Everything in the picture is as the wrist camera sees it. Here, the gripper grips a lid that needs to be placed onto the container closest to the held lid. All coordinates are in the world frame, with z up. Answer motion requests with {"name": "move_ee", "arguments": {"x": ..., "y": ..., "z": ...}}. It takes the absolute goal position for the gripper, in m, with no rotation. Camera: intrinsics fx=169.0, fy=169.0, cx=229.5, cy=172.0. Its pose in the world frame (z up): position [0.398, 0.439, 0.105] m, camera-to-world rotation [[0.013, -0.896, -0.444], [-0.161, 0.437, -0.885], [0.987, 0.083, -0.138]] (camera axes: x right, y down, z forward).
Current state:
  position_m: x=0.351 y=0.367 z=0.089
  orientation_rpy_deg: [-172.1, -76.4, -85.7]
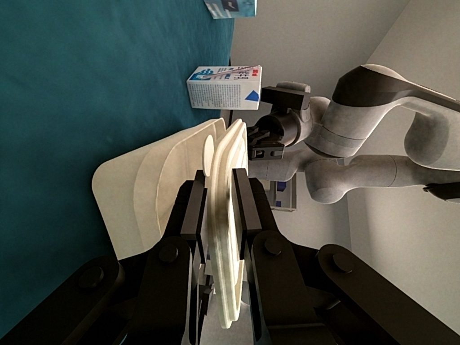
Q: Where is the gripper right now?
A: x=0.351 y=0.367 z=0.089
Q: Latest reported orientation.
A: [-172.1, -76.4, -85.7]
